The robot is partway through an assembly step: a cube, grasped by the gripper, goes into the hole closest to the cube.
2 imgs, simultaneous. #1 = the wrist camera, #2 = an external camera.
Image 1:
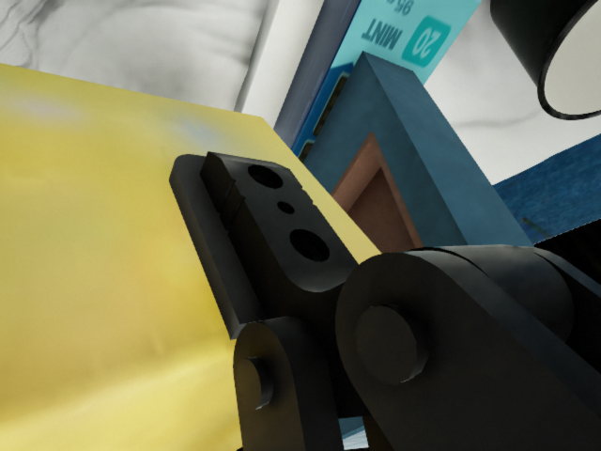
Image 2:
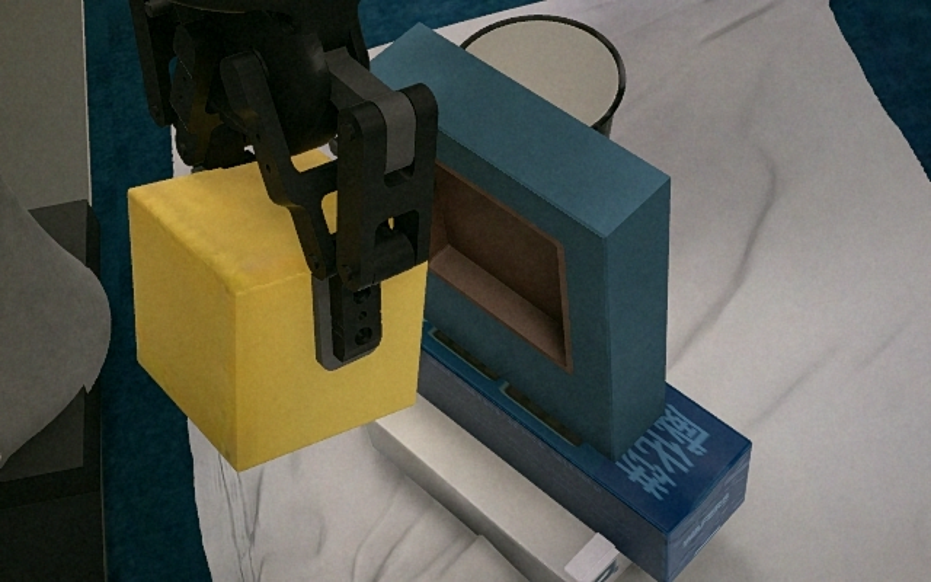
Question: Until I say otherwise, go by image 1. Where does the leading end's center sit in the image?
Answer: (272, 271)

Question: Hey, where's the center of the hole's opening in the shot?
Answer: (346, 264)

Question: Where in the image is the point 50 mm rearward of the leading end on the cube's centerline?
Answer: (94, 302)

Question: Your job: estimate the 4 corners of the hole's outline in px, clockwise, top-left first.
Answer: (370, 140), (438, 301), (323, 385), (300, 245)

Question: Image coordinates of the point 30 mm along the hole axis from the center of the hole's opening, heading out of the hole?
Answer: (281, 255)

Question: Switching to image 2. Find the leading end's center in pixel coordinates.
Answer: (365, 272)

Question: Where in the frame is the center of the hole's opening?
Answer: (484, 255)

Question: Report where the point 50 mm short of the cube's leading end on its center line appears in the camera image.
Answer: (238, 314)

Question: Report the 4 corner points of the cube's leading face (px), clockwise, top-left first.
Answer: (312, 141), (432, 231), (418, 405), (308, 306)

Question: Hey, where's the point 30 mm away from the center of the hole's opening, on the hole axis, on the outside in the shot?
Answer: (426, 307)

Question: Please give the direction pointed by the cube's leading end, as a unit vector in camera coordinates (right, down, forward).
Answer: [0.78, -0.28, 0.55]

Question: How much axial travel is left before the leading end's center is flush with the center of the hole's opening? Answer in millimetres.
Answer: 41.1 mm

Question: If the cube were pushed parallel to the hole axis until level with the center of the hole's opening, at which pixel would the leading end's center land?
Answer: (447, 201)

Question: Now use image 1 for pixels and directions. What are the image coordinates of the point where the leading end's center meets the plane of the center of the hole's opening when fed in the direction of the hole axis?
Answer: (378, 283)

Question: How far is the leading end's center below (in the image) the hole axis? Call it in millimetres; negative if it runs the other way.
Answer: 6.0

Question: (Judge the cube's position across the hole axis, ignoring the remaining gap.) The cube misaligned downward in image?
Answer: Yes

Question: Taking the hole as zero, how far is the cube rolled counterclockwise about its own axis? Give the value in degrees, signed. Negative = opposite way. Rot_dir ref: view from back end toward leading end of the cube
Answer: 8.5

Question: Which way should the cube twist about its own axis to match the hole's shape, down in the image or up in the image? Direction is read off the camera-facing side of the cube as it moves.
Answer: down

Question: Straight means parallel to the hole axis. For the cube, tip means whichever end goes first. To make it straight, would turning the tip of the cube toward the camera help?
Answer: Yes

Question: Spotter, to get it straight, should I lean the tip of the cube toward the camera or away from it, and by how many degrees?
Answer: Toward the camera, 20.2°

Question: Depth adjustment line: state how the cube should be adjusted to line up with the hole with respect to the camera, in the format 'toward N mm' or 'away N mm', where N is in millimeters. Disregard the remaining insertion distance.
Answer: away 24.0 mm

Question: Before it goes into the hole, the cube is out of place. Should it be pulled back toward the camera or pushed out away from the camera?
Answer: Pushed out

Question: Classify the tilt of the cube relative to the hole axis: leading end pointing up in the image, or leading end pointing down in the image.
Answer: up

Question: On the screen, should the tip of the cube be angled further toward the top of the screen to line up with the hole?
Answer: No

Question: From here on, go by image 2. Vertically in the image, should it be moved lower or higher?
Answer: Lower

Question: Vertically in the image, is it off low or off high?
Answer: High
